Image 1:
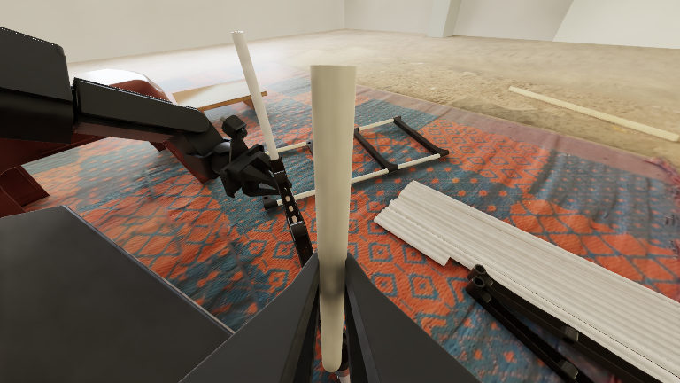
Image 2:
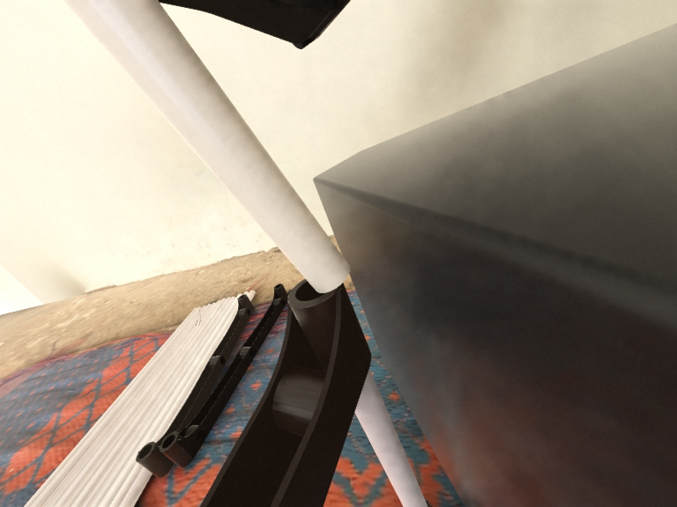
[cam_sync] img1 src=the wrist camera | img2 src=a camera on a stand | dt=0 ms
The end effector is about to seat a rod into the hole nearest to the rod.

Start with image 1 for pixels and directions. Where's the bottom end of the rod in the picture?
[331, 360]

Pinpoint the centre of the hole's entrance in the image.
[340, 353]

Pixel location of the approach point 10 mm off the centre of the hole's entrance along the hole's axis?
[339, 350]

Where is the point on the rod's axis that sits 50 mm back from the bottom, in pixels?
[331, 320]

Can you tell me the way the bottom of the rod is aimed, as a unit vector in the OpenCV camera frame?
[-0.02, 0.87, 0.49]

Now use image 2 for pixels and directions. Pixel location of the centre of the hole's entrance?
[314, 288]

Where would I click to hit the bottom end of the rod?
[331, 276]

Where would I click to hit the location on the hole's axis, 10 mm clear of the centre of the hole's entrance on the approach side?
[302, 263]

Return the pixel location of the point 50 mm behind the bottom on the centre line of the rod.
[213, 127]

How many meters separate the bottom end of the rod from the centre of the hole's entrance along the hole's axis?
0.003 m

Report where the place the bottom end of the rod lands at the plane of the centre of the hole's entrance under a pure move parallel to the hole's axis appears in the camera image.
[335, 284]

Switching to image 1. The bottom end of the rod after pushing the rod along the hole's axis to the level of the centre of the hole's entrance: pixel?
[332, 361]

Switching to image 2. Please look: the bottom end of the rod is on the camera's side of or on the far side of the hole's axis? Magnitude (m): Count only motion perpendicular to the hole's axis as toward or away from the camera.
camera's side, 0.003 m

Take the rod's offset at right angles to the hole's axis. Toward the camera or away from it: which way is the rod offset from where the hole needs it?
Toward

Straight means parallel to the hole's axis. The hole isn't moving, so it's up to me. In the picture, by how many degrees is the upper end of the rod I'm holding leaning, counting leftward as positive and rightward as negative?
13°

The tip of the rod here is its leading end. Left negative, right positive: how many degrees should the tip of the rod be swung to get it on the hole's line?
-13°

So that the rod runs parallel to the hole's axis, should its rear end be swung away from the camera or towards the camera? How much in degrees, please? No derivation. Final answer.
away, 2 deg

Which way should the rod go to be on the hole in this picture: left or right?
left

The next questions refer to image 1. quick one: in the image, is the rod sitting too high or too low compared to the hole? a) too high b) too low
b

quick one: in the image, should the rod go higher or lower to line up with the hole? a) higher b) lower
a
